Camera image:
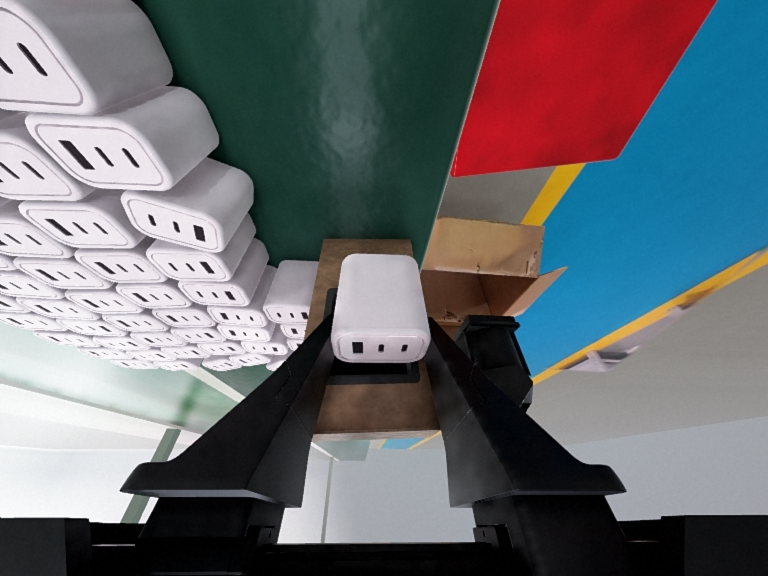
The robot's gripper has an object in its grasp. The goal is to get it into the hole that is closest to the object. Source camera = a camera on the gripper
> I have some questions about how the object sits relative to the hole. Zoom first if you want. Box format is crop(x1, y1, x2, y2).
crop(330, 280, 510, 460)
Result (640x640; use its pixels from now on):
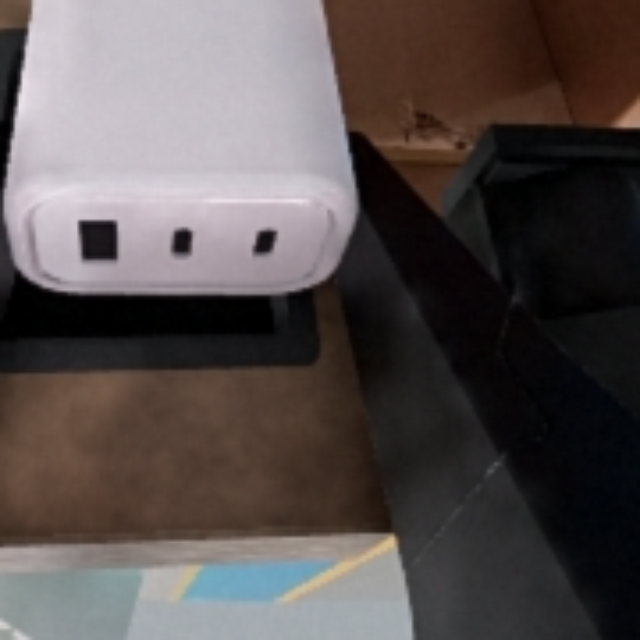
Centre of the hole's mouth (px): (135, 174)
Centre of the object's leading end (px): (173, 146)
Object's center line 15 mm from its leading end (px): (178, 89)
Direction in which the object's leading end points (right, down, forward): [-0.06, 0.68, 0.73]
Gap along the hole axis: 10 mm
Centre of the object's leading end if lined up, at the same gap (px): (134, 143)
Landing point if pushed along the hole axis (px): (172, 177)

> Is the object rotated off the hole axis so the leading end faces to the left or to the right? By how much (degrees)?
Left, 1°

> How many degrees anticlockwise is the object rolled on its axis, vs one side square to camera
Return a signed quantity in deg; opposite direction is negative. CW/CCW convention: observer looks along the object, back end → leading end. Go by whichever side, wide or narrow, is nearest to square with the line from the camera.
4

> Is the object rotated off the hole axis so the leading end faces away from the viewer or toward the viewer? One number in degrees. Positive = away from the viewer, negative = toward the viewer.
-4

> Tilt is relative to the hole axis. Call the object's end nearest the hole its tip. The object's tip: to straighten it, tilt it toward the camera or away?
Away, by 4°.

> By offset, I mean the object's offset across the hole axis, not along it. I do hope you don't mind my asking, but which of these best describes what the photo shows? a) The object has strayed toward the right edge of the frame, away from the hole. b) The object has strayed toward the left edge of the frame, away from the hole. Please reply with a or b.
a

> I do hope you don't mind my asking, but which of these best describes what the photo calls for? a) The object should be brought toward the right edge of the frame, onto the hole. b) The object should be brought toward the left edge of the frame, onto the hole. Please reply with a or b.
b
